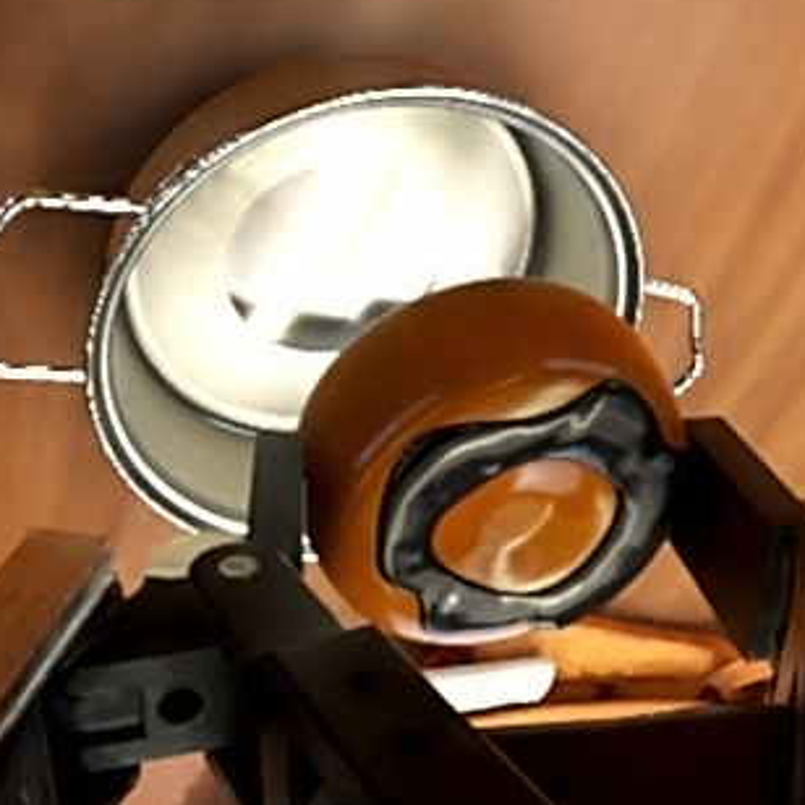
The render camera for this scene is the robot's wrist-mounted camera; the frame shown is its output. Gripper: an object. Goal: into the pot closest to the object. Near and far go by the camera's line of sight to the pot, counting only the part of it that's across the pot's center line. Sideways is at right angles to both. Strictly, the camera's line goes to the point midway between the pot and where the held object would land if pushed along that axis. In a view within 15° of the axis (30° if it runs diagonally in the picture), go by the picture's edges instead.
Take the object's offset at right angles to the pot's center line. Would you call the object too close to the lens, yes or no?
No
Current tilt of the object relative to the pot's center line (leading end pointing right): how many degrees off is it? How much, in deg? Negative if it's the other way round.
1.1
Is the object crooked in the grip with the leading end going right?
no
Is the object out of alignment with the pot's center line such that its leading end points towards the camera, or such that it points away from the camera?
away
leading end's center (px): (469, 424)
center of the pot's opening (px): (380, 359)
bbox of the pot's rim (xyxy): [93, 97, 635, 553]
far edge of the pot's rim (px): (462, 522)
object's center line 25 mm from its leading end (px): (519, 527)
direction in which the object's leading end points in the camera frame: [-0.18, -0.40, 0.90]
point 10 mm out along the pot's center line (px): (396, 395)
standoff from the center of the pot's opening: 15.7 mm
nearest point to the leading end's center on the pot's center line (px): (406, 418)
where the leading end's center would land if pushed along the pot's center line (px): (440, 366)
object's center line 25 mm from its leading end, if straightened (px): (524, 531)
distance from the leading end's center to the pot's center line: 11.4 mm
